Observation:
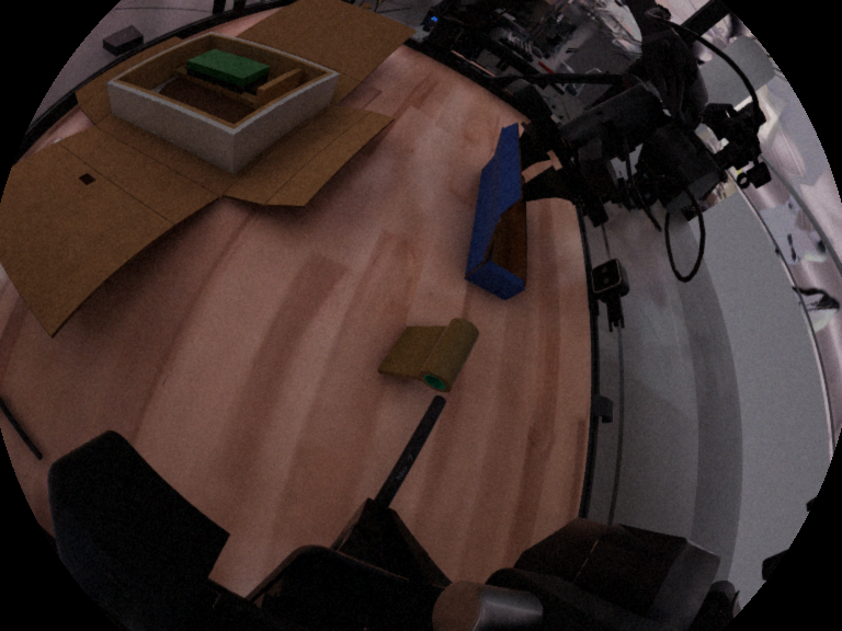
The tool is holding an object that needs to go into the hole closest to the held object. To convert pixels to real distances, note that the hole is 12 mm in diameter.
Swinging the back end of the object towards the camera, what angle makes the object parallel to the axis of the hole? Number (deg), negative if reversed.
+4

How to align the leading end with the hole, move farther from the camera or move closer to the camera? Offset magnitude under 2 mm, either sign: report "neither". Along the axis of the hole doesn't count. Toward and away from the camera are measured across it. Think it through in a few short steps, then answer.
Leading end at (441,396), hole at (434,382)
Gap along the axis ≈ 8.1 mm
Pushed straight in, it lands at (448,384)
Its miss has a component of 4.9 px closer to the camera
Scale that way ≈ 0.74 px/mm
Offset = 4.9 / 0.74 = 6.6 mm
Answer: Farther

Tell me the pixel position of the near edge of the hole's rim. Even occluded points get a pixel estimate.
(436,378)

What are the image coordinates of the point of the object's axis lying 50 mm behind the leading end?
(394,481)

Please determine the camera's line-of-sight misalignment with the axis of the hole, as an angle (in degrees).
67°

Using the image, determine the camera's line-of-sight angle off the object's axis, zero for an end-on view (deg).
73°
